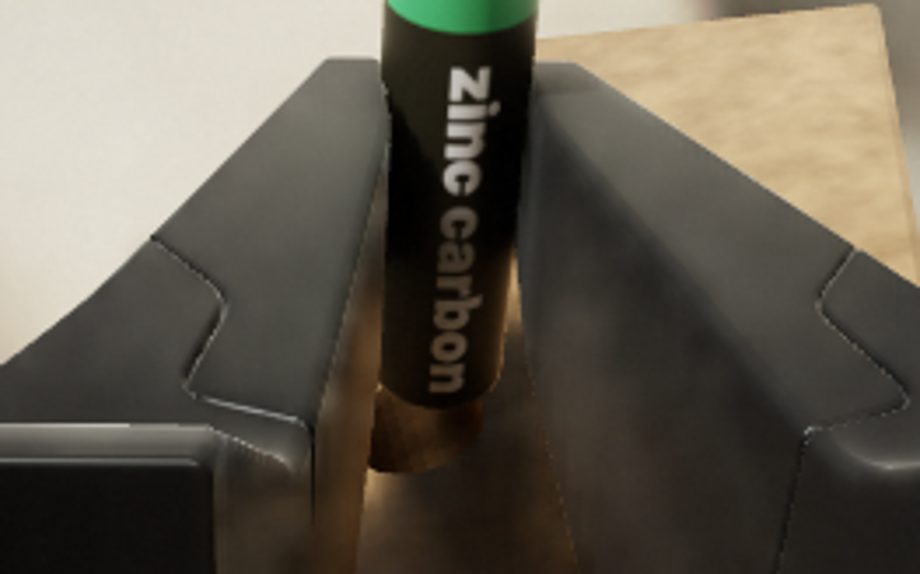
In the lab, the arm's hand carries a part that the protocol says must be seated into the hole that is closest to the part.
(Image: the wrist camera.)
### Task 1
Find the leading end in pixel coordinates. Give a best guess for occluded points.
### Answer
(433, 375)
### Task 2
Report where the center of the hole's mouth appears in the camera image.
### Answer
(413, 423)
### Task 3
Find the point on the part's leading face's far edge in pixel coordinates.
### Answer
(423, 330)
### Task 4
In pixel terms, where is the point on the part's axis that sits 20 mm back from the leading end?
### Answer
(448, 170)
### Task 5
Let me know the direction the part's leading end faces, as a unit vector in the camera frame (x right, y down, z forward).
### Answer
[-0.02, 0.83, 0.55]
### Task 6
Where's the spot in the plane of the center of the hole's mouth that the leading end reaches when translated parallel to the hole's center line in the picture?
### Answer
(441, 405)
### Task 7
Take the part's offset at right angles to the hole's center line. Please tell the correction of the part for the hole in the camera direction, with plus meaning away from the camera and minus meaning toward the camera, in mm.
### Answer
-1.3 mm
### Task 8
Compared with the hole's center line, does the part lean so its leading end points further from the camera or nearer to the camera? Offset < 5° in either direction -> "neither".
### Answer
further
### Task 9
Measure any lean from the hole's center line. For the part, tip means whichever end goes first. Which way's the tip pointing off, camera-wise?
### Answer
Away from the camera.
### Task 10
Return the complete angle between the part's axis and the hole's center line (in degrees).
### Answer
16
